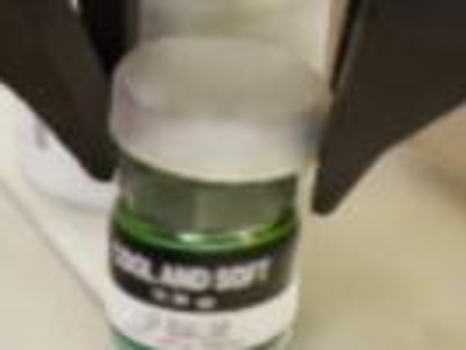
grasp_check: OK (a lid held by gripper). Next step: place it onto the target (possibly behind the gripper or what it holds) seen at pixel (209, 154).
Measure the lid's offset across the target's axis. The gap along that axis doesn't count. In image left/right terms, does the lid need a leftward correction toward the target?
Yes

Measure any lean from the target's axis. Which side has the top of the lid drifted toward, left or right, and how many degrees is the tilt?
Right, 2.9°

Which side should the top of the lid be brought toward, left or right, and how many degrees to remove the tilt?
Left, 2.9°

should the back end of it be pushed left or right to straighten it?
left

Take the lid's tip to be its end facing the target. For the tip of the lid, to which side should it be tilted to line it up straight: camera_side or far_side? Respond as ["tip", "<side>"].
["tip", "camera_side"]

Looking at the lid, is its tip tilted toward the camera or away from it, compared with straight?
away

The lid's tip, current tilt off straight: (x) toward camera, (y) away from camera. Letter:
y
